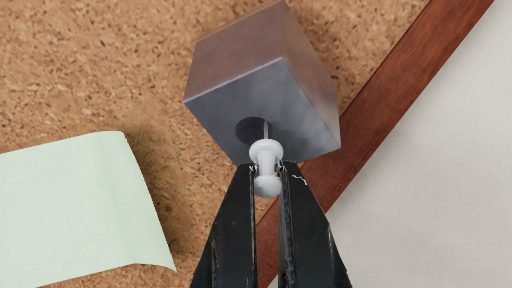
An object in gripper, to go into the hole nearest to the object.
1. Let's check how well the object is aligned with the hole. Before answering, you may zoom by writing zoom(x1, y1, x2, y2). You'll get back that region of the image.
zoom(190, 80, 330, 220)
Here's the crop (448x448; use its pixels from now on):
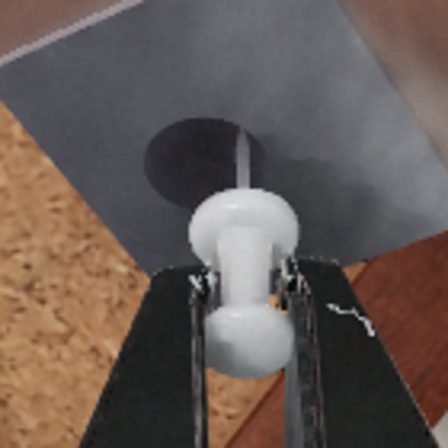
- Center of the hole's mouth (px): (206, 165)
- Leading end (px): (241, 125)
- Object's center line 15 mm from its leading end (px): (244, 261)
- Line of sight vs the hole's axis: 41.8°
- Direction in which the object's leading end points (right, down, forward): [0.00, -0.68, 0.73]
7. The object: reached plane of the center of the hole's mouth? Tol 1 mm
Yes
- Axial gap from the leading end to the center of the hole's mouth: 0.0 cm
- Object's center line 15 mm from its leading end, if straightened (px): (233, 261)
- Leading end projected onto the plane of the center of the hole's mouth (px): (241, 125)
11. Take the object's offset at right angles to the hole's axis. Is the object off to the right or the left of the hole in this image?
The right
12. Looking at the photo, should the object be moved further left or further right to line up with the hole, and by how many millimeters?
Further left, 3 mm
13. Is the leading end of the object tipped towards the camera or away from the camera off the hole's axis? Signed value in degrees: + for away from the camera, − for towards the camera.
+0.3
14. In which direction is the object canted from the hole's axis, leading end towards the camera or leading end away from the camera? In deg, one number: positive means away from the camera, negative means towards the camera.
+0.3
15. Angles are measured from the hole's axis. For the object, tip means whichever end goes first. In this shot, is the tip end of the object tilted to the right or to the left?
It's tilted to the left.
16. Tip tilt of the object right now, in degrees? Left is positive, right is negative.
+3.3°
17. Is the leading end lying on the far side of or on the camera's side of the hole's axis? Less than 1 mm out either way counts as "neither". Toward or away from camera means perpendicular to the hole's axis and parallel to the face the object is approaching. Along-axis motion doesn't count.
Camera's side
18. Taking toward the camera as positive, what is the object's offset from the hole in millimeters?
4 mm
